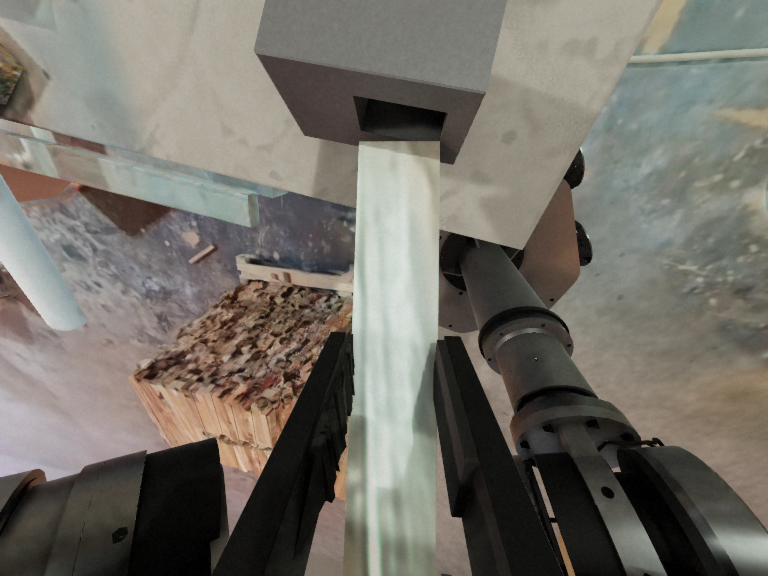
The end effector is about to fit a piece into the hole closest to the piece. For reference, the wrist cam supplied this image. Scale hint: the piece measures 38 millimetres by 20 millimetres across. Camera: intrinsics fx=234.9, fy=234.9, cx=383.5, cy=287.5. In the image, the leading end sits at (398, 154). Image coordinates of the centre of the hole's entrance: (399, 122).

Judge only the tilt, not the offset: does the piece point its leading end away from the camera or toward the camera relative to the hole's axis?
away

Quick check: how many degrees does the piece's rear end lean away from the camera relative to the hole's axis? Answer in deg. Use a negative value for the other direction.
-5

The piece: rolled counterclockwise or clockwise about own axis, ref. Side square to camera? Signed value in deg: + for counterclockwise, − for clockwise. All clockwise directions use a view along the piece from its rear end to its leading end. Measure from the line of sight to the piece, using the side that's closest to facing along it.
0

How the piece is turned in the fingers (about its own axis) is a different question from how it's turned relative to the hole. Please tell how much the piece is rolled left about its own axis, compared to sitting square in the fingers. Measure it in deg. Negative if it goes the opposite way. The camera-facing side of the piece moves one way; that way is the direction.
-1

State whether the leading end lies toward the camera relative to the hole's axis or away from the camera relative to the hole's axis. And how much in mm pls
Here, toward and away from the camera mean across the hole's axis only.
16.1 mm away

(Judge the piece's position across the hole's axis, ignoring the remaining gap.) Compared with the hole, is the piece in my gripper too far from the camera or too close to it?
It's too far from the camera.

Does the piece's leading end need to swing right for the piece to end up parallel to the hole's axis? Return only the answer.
yes
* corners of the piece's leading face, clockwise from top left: (358, 141), (440, 140), (433, 166), (364, 166)
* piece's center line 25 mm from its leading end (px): (397, 202)
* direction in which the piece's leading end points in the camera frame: [0.03, -1.00, 0.07]
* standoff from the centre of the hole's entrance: 4.5 mm
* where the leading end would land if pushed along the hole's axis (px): (400, 146)
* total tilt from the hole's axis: 12°
